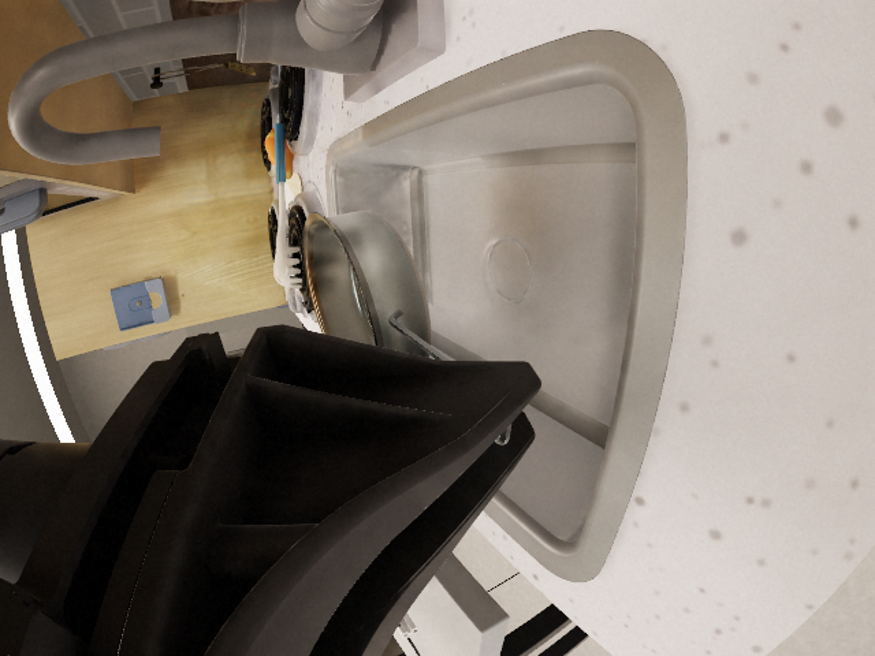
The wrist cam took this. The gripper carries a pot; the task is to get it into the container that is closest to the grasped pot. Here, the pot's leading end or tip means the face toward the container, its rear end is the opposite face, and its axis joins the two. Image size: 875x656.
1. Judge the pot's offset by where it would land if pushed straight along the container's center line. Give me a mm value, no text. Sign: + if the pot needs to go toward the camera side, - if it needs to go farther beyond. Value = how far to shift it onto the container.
7.2
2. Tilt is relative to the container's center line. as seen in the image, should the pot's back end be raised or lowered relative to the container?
it should be raised.
